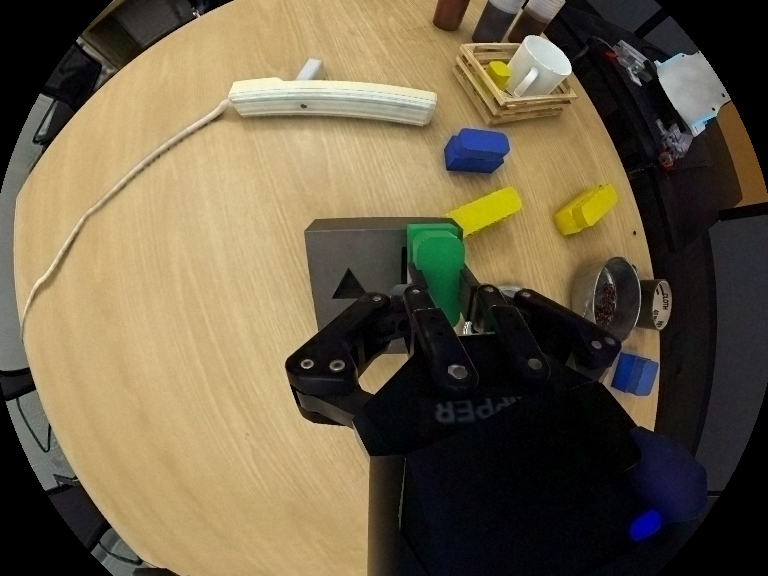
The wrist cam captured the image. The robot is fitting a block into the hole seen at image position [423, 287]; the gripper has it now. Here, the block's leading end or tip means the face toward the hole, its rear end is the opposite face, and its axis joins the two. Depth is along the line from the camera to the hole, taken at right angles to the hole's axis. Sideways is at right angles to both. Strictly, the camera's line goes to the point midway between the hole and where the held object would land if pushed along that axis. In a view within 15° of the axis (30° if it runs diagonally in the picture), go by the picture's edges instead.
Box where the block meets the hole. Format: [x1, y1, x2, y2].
[340, 130, 560, 350]
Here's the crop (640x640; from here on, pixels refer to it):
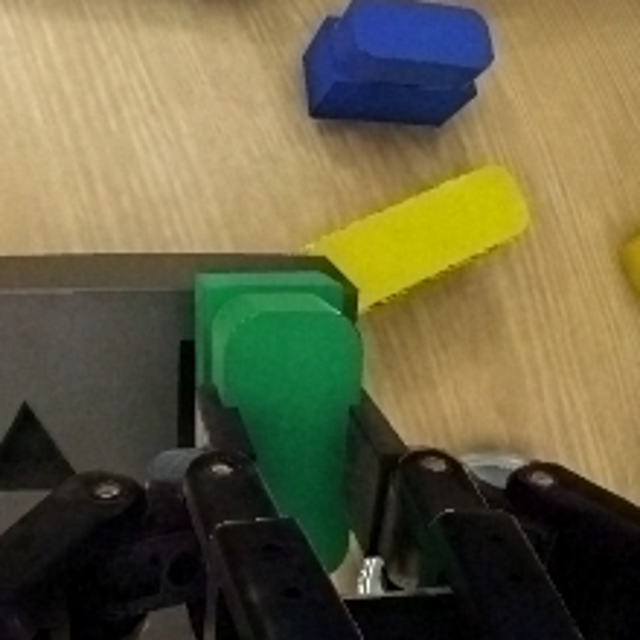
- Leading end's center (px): (259, 398)
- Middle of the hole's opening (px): (243, 459)
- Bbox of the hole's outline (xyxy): [173, 339, 319, 563]
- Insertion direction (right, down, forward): [-0.01, -0.47, 0.88]
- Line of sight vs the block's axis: 20 deg
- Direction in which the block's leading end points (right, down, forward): [-0.01, -0.38, 0.93]
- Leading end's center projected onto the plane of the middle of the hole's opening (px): (255, 389)
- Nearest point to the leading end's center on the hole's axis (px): (246, 469)
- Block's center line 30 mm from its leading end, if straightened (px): (281, 455)

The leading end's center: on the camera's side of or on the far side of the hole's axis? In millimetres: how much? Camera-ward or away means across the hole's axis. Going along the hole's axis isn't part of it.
Camera's side, 18.0 mm

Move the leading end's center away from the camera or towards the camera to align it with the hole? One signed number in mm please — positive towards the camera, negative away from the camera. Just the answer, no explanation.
-18.0

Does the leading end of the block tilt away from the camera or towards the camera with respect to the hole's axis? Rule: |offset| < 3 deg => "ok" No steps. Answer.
Away

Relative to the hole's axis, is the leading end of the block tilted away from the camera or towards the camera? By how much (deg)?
Away, 5 deg

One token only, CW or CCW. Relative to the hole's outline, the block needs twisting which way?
CW

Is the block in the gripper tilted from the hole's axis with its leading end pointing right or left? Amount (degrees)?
Left, 2 deg

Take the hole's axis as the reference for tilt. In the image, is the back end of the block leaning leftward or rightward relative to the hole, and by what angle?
Rightward, 2°
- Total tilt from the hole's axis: 6 deg
